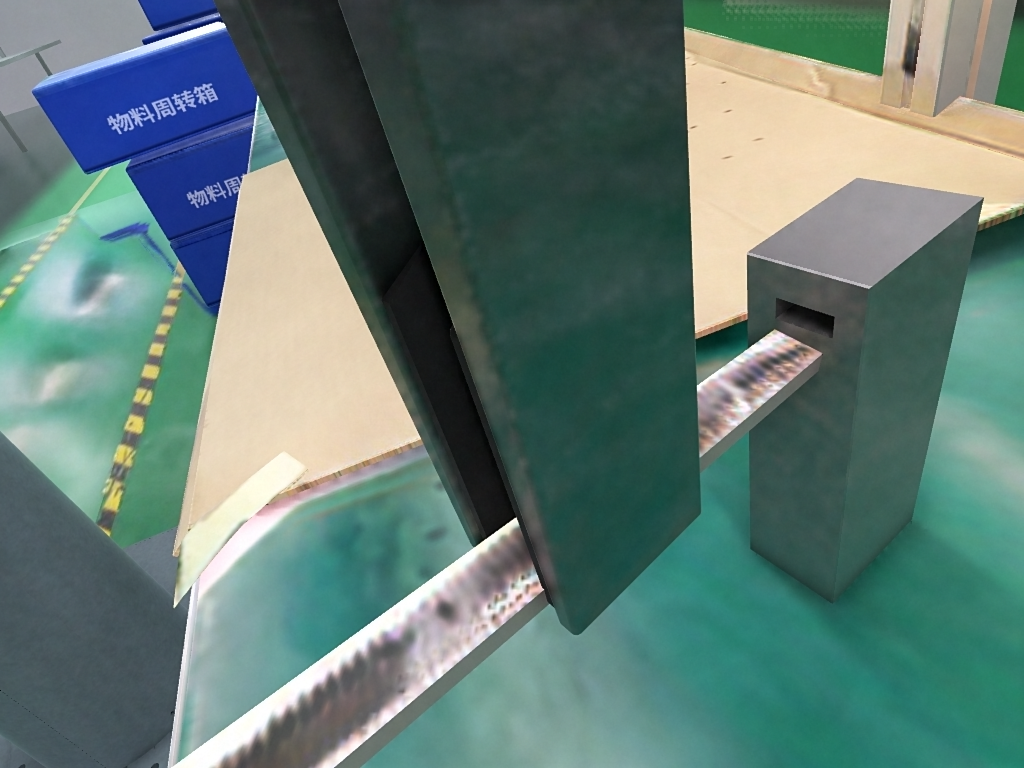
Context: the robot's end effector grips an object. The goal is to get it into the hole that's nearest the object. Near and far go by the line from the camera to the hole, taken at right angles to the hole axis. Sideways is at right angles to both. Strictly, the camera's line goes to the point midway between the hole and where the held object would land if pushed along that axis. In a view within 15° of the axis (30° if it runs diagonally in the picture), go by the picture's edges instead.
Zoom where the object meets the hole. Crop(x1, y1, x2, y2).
crop(670, 240, 890, 460)
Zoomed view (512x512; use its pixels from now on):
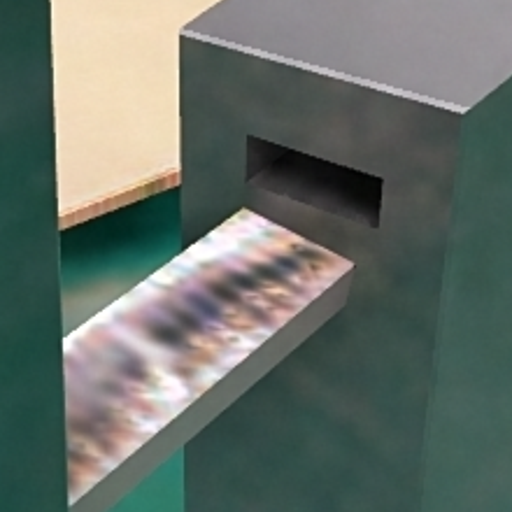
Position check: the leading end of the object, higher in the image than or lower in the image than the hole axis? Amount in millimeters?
4.3 mm lower
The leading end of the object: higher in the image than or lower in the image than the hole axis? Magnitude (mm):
4.3 mm lower
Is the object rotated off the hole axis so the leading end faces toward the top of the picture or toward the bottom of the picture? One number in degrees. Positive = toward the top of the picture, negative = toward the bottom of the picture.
-1
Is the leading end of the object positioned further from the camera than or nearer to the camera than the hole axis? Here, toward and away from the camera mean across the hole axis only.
Further
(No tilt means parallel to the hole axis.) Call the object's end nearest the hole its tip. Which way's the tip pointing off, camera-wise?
Away from the camera.
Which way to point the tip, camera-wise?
Toward the camera.
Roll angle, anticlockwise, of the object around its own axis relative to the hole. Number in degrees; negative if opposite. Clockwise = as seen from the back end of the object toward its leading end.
-5
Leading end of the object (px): (298, 251)
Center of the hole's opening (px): (311, 180)
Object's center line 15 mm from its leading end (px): (203, 325)
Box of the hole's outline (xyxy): [245, 133, 383, 229]
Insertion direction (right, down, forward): [0.78, -0.51, 0.36]
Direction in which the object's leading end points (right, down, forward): [0.76, -0.46, 0.46]
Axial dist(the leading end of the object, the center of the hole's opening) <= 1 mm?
Yes
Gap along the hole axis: 0.9 mm
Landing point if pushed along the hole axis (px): (304, 246)
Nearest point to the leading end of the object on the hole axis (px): (304, 185)
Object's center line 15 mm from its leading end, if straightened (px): (194, 334)
